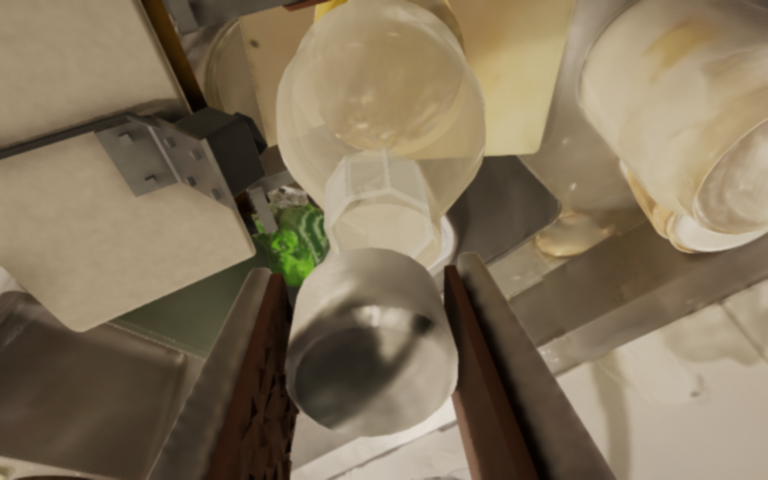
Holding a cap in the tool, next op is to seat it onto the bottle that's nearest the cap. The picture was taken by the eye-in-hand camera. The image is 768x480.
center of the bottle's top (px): (379, 233)
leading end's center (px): (369, 310)
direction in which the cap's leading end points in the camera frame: [-0.07, -0.48, 0.87]
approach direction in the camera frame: [-0.07, -0.68, 0.73]
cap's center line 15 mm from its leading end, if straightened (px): (372, 376)
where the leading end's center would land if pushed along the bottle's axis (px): (366, 258)

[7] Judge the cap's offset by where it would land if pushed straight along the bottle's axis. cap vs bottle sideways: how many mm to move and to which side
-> 3.3 mm, right

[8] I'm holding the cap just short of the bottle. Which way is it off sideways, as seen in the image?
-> Left.

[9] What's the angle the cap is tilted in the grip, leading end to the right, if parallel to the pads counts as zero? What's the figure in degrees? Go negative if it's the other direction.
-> 0

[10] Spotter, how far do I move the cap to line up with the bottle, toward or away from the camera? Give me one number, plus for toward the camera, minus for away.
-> +7.5 mm

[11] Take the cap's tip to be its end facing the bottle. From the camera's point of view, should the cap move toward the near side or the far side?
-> Toward the near side.

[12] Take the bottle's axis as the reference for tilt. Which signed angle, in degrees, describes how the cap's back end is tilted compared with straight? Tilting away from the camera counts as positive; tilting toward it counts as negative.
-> -14°

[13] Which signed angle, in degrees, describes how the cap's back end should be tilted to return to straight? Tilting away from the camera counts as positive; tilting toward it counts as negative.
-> +14°
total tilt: 14°
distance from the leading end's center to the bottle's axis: 8.2 mm
